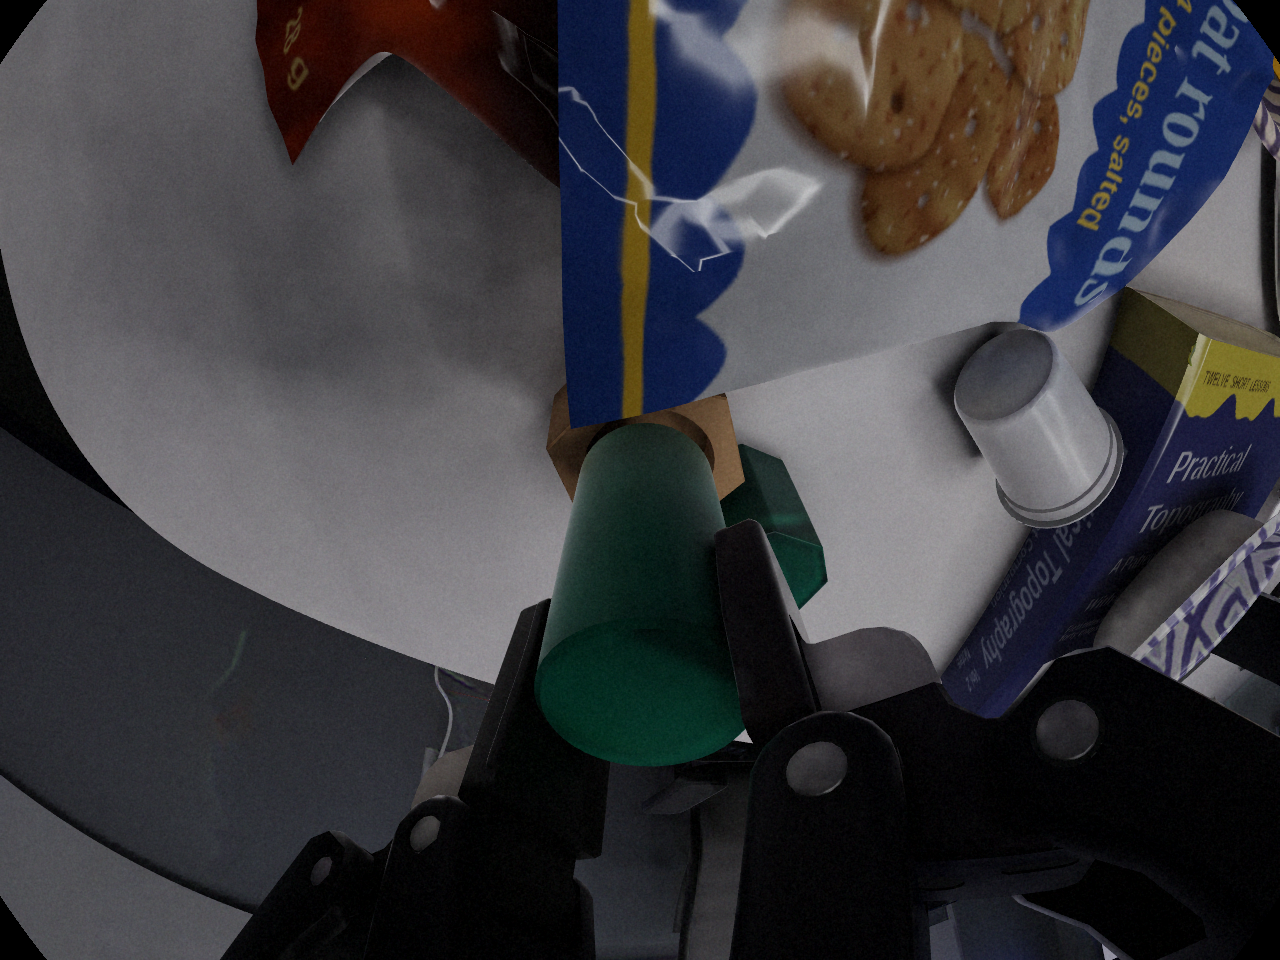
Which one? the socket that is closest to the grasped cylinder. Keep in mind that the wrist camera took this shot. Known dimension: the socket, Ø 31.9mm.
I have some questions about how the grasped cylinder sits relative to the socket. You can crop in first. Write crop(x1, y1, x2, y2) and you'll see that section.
crop(330, 200, 960, 830)
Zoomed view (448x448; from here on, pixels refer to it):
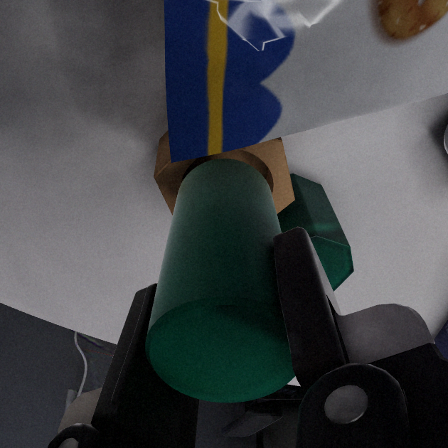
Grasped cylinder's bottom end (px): x=224, y=202
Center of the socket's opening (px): x=227, y=189
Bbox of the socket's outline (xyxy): [180, 148, 273, 225]
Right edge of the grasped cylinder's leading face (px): x=272, y=198
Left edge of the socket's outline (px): x=180, y=195
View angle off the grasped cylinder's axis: 26°
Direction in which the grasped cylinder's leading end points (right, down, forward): [0.03, -0.44, 0.90]
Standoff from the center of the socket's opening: 11.3 mm
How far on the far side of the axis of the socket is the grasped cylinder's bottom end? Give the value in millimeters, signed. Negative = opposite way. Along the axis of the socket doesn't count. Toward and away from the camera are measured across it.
-3.4
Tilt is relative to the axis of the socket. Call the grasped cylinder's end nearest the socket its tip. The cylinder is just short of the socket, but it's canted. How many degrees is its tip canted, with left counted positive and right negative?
-4°
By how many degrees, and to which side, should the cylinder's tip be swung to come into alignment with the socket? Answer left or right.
4 degrees, left
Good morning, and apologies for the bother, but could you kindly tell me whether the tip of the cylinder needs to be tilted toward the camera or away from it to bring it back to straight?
Toward
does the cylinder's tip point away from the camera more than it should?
yes
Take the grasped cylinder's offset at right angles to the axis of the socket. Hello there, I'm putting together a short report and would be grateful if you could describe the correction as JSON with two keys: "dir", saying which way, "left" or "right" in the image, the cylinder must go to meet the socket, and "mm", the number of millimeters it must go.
{"dir": "right", "mm": 1.4}
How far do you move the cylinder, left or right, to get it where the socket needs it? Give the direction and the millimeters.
1.4 mm right
